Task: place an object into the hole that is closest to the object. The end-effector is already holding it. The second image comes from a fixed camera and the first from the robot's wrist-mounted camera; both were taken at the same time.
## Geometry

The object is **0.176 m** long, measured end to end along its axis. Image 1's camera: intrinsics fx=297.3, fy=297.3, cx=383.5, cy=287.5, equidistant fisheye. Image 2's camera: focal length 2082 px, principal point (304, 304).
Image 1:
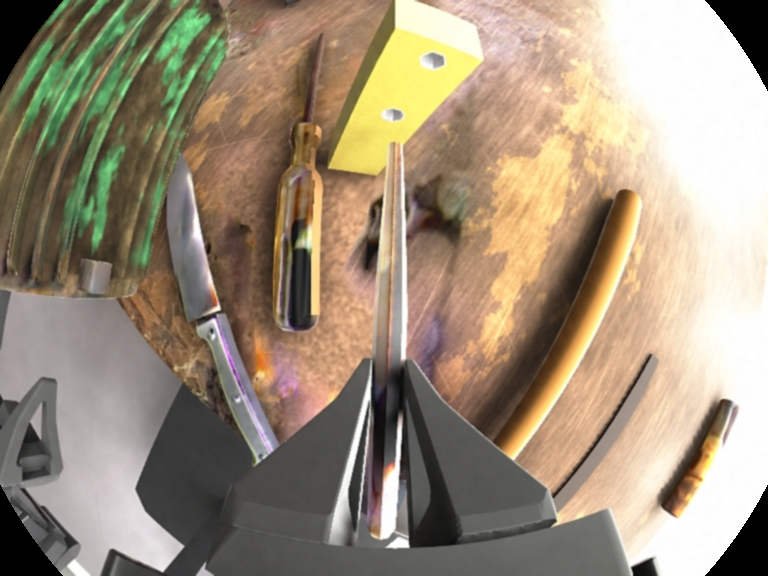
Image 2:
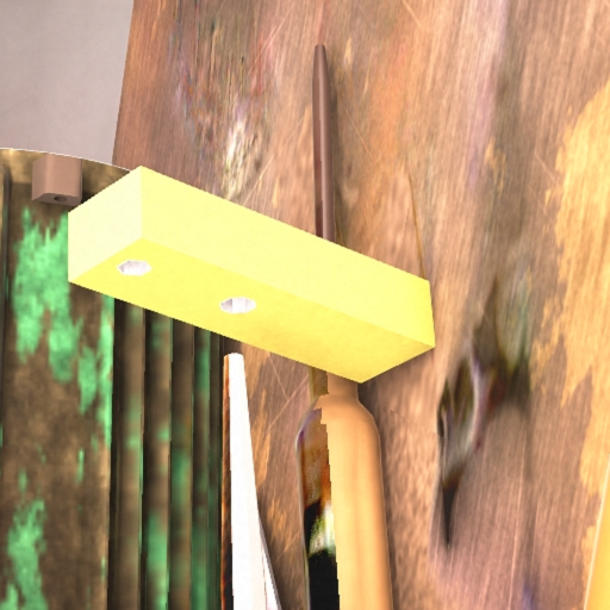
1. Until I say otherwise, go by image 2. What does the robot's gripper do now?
Move the object 0.0018 m to the right and 0.0023 m further from the camera. Then slide it straight in.
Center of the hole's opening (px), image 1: (392, 115)
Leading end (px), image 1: (395, 145)
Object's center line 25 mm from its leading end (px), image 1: (393, 198)
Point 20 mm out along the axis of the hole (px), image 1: (391, 151)
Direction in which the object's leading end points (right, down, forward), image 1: [0.04, -1.00, 0.05]
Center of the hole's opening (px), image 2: (237, 305)
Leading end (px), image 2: (233, 357)
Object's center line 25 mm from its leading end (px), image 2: (237, 436)
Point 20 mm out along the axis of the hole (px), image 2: (240, 366)
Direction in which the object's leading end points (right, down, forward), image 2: [-0.05, -0.89, 0.45]
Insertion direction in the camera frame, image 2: [-0.05, -0.89, 0.45]
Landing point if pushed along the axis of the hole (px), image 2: (231, 302)
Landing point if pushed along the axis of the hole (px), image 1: (396, 112)
